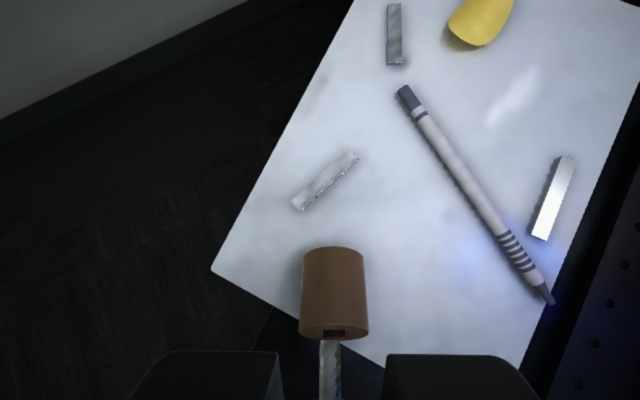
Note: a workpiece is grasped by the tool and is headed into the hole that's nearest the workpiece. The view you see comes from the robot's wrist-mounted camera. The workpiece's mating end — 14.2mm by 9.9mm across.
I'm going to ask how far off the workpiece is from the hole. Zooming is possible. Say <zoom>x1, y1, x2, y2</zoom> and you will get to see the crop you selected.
<zoom>290, 300, 390, 400</zoom>
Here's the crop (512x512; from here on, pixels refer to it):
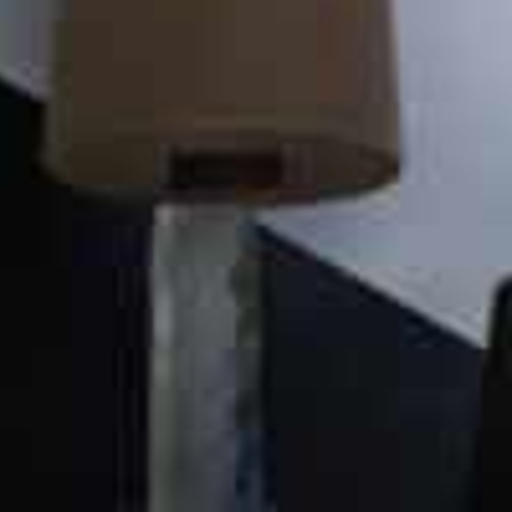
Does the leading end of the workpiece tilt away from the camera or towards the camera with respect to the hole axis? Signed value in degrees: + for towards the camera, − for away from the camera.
+1
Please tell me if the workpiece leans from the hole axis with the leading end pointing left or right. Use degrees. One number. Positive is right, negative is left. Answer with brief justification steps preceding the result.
Leading end at [202, 216]
20 mm back along its center line: [202, 447]
If it were straight, that would be at [202, 447]
The difference has a component of 0.3 px right
At about 10.63 px/mm, that's 0.3 / 10.63 = 0.0 mm
Its rear end leans asin(0.0 / 20) = 0° that way
Answer: 0
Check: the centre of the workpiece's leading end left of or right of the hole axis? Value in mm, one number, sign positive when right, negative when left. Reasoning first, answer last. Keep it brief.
Leading end at [202, 216], hole at [223, 171]
Gap along the axis ≈ 4.3 mm
Pushed straight in, it lands at [202, 171]
Its miss has a component of 21.4 px left
Scale that way ≈ 9.67 px/mm
Offset = 21.4 / 9.67 = 2.2 mm
Answer: -2.2
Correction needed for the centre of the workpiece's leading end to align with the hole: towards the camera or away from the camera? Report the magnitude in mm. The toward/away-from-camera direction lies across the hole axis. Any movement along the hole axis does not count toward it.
Can't tell exactly from this view: probably between 5.0 mm towards and 5.0 mm away. I'd look again from closer, or from another side.
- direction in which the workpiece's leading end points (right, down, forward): [0.02, -0.81, 0.58]
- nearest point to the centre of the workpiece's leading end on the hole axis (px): [223, 216]
